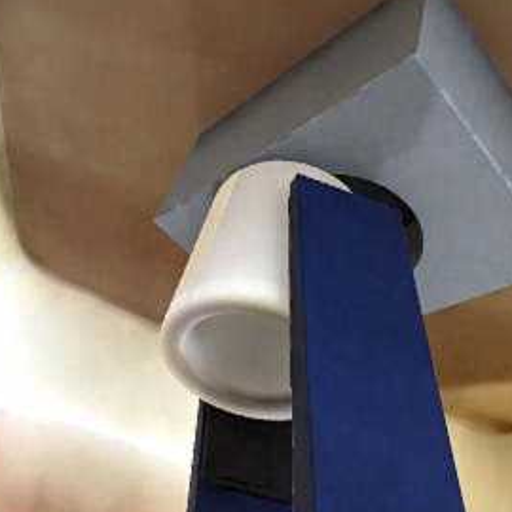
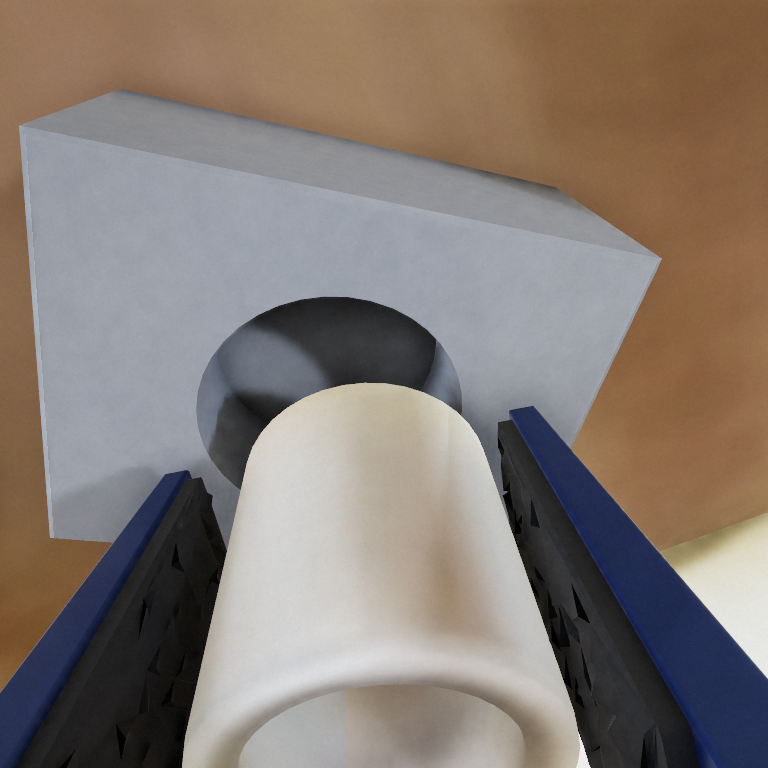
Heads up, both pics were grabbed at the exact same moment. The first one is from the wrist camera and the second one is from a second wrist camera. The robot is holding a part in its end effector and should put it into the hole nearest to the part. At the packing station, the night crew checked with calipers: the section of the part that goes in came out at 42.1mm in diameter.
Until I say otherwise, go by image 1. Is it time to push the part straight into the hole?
No. Tilt the part's tail end 2° away from the camera, pivoting on its leading end. Shift the part 14.5 mm right and 1.2 mm away from the camera. Then push it straight in.
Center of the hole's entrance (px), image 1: [340, 240]
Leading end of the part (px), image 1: [288, 225]
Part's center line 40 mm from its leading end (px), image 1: [258, 337]
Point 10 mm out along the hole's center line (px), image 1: [334, 265]
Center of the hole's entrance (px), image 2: [332, 418]
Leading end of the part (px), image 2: [367, 483]
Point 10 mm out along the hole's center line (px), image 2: [334, 456]
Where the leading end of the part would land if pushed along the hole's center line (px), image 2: [366, 479]
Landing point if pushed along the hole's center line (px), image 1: [289, 222]

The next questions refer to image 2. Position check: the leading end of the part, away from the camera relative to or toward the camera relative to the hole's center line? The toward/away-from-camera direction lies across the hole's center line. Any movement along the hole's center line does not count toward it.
Away

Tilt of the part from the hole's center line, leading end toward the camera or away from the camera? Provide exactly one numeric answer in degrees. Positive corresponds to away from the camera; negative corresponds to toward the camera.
1

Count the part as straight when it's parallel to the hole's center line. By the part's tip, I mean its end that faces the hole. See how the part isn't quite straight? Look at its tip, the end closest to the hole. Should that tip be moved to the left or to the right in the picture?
Left
